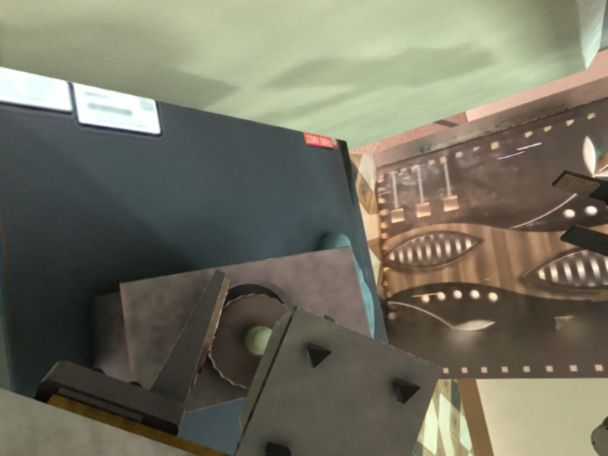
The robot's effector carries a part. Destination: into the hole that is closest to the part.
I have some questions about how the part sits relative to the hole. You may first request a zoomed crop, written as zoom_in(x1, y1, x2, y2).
zoom_in(170, 230, 370, 430)
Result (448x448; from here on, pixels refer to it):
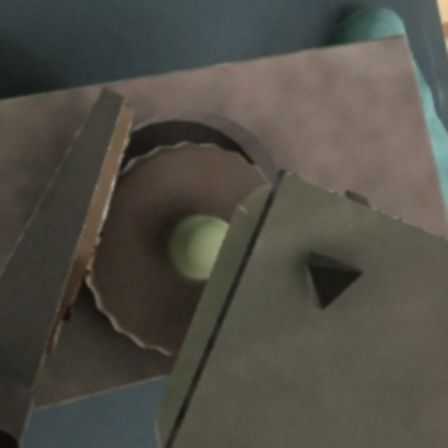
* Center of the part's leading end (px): (184, 246)
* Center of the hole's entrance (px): (190, 210)
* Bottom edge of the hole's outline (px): (187, 315)
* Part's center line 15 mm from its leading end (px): (200, 246)
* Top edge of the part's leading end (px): (187, 144)
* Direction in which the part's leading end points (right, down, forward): [-0.28, 0.23, 0.93]
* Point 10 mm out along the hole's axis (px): (200, 207)

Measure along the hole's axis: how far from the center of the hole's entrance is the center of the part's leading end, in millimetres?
Hard to tell from nearly end-on: about 1 to 21 mm. A look from the side would settle it.
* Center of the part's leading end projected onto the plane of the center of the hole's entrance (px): (180, 246)

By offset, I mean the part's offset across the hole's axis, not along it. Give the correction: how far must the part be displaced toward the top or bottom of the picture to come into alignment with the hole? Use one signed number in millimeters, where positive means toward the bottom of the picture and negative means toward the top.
-6.4 mm

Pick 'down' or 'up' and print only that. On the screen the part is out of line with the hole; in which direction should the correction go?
up

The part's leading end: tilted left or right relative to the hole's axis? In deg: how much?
0 deg
